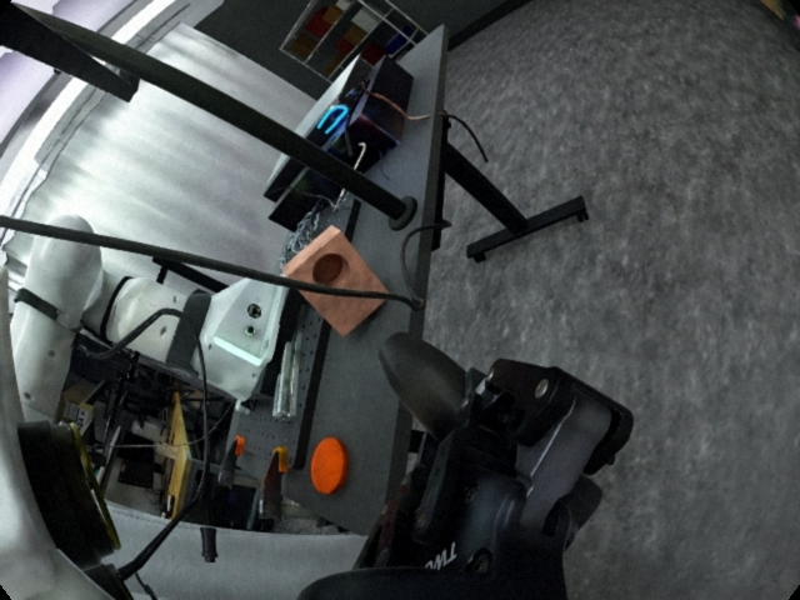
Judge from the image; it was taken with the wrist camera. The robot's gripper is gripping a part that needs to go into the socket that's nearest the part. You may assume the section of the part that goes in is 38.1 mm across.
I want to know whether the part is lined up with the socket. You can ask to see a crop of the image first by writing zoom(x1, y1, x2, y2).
zoom(240, 200, 470, 430)
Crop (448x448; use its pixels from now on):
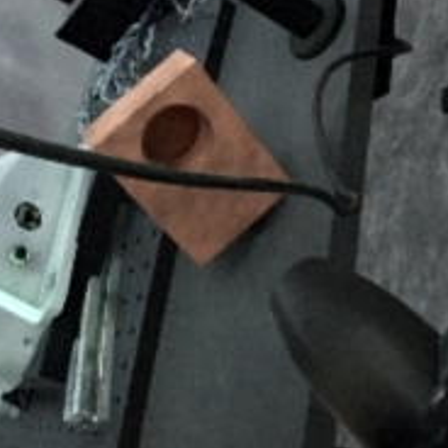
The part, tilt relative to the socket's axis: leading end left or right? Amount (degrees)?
left, 13°
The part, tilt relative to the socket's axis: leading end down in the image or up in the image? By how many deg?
up, 15°
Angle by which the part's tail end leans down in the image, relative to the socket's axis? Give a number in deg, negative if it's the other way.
15
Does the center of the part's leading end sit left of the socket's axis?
yes
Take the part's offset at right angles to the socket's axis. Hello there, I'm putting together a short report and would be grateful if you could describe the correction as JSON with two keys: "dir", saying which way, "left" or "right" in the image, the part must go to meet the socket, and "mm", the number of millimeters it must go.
{"dir": "right", "mm": 2.6}
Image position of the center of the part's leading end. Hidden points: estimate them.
(297, 285)
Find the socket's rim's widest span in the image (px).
75 px
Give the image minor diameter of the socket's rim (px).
70 px
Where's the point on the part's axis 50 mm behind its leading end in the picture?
(399, 388)
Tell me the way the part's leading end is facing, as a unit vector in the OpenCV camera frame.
[-0.60, -0.53, 0.60]
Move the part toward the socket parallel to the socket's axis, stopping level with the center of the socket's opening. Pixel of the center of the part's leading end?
(173, 144)
